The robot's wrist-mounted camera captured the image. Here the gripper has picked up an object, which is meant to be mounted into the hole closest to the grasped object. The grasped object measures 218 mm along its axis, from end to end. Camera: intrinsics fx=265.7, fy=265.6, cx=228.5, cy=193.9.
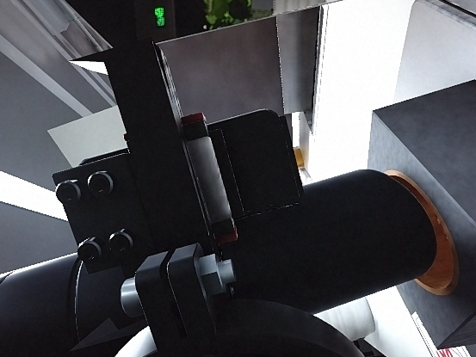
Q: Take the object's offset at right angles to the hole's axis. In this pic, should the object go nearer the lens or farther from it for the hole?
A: Farther
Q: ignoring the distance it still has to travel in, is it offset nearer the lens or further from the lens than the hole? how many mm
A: nearer the lens, 5.5 mm
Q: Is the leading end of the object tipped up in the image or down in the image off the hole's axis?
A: up
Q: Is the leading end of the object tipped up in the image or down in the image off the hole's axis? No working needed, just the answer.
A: up
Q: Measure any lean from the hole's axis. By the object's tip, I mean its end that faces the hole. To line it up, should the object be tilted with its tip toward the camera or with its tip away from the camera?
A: Tilt it 15° with its tip toward the camera.
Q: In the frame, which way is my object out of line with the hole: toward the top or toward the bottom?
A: top
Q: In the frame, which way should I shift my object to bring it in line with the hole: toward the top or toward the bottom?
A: bottom
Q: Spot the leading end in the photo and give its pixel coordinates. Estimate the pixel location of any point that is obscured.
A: (385, 220)
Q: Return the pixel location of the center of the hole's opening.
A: (409, 230)
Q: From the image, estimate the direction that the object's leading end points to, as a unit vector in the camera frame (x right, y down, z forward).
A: [0.95, -0.28, 0.12]
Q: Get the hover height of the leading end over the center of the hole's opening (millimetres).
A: 12.0 mm
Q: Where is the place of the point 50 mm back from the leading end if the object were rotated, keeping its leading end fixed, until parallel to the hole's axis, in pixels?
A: (296, 242)
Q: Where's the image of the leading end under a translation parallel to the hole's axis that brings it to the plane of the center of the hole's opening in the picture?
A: (408, 215)
